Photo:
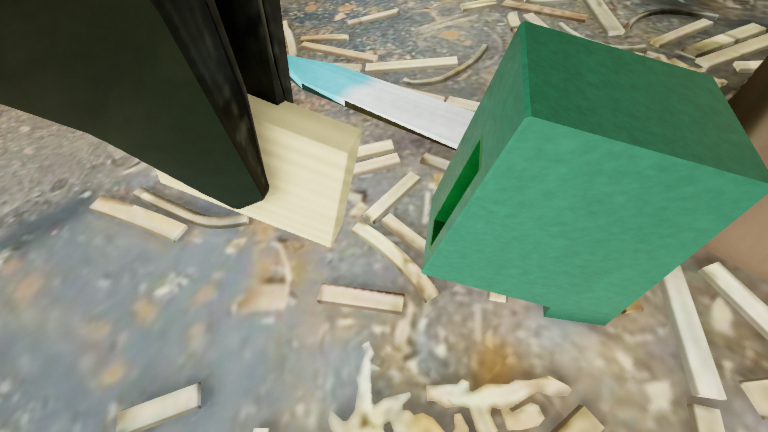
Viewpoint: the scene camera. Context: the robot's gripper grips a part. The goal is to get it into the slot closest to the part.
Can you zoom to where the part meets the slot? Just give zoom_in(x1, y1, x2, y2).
zoom_in(220, 32, 620, 432)
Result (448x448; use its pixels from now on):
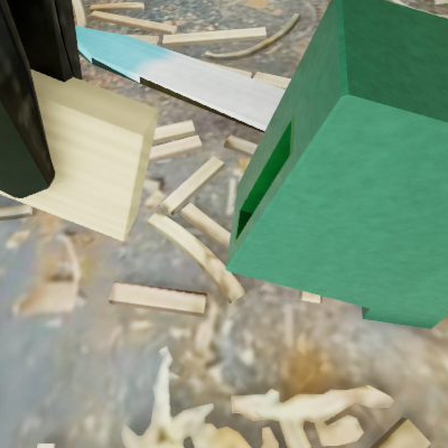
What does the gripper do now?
Tilt the part's back end 6° toward the bottom of the picture and 3° nearer to the camera, pivoting on its leading end. Twist it 6° clockwise, as seen from its back end. Move the part 5.4 mm toward the top of the picture and 4.9 mm further from the camera. Then guide it straight in.
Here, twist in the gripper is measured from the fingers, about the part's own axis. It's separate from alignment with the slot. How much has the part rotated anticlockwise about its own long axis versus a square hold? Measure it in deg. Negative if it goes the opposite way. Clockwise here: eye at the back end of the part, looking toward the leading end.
7
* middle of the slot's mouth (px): [260, 187]
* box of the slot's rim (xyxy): [236, 119, 291, 240]
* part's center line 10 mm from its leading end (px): [90, 165]
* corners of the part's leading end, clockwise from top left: [160, 108], [137, 215], [123, 242], [143, 137]
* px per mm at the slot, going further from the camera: 1.1
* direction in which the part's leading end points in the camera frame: [0.93, 0.36, -0.01]
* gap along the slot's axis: 23.5 mm
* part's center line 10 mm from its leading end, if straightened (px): [88, 169]
